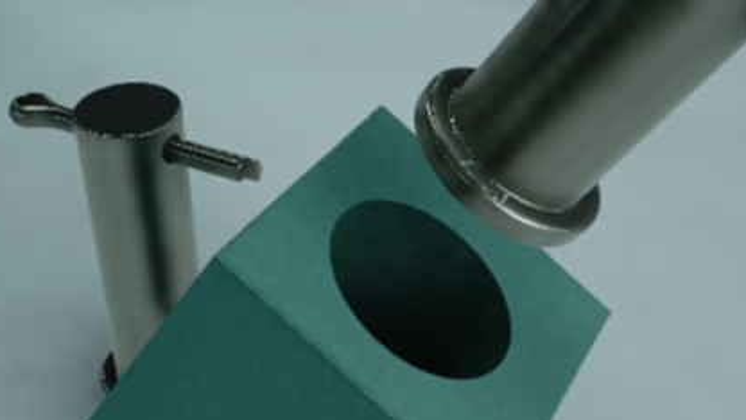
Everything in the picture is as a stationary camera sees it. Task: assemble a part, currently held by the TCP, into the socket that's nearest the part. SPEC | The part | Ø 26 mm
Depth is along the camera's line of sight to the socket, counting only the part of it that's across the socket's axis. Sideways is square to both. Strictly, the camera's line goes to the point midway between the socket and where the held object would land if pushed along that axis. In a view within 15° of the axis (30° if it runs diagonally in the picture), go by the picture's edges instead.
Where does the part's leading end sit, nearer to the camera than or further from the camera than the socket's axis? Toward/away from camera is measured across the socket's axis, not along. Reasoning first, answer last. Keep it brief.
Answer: Leading end at (500, 164), socket at (422, 286)
Gap along the axis ≈ 18.4 mm
Pushed straight in, it lands at (415, 252)
Its miss has a component of 19.6 px further from the camera
Scale that way ≈ 4.61 px/mm
Offset = 19.6 / 4.61 = 4.3 mm
So: further
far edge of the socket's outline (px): (465, 241)
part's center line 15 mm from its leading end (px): (581, 79)
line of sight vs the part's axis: 60°
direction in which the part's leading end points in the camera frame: [-0.48, 0.55, 0.68]
